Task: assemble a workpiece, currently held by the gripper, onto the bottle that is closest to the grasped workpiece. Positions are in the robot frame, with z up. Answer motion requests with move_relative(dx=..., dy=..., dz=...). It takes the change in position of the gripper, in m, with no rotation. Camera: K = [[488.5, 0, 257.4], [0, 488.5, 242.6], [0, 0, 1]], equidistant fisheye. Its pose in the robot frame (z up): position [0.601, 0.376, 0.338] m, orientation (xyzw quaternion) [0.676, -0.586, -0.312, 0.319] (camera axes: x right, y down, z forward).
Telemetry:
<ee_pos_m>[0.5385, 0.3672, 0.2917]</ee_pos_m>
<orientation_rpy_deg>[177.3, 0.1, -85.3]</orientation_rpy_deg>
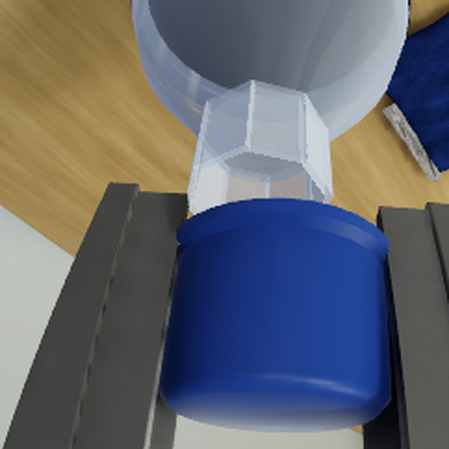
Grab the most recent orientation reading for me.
[177.3, 0.1, -85.3]

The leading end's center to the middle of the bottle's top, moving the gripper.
move_relative(dx=-0.0074, dy=0.0036, dz=-0.0189)

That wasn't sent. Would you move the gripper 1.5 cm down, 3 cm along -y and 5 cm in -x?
move_relative(dx=-0.0500, dy=-0.0300, dz=-0.0150)
